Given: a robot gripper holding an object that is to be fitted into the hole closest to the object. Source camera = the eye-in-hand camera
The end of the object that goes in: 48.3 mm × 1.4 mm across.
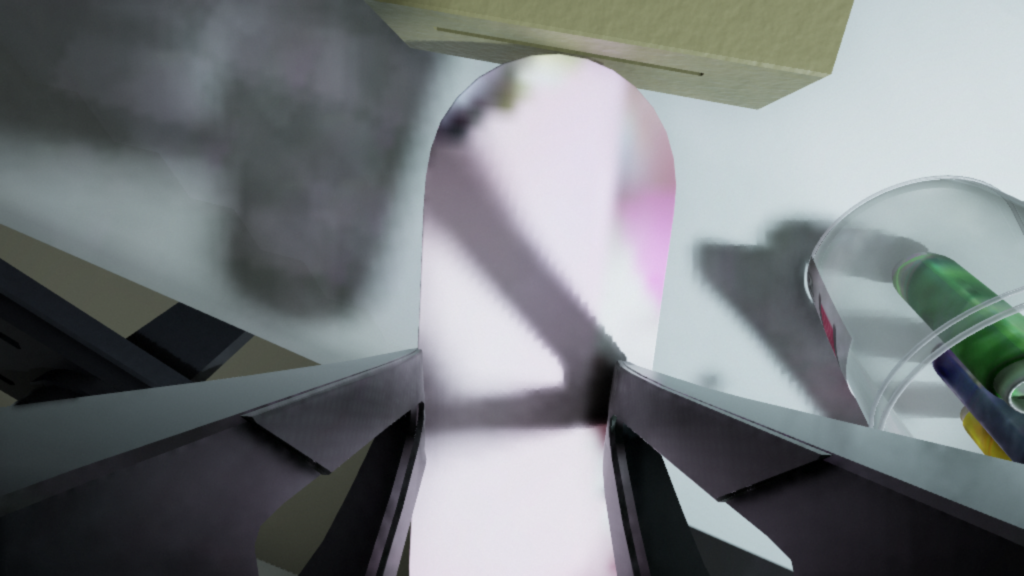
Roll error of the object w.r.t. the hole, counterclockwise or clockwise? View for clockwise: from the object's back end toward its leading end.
Clockwise

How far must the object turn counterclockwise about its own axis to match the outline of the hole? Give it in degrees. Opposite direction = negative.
12

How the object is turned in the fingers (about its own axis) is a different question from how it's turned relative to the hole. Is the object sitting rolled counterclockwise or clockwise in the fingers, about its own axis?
Clockwise

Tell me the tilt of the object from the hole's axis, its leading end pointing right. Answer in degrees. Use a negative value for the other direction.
-7

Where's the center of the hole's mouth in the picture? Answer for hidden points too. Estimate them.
(565, 50)

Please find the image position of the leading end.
(565, 54)

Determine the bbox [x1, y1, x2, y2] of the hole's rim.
[434, 29, 703, 74]

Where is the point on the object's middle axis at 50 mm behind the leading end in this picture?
(542, 324)

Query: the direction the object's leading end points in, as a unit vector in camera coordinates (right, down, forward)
[0.07, -0.98, -0.18]

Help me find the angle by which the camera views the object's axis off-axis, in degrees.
73°

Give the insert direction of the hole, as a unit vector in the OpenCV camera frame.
[0.19, -0.96, -0.20]

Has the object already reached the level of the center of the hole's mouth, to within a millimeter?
Yes

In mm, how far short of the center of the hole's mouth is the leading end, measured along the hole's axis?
0.6 mm

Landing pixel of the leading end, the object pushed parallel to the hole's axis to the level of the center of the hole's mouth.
(566, 51)

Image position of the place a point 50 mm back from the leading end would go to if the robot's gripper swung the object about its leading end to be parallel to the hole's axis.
(512, 319)

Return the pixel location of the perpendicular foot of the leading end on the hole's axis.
(564, 54)
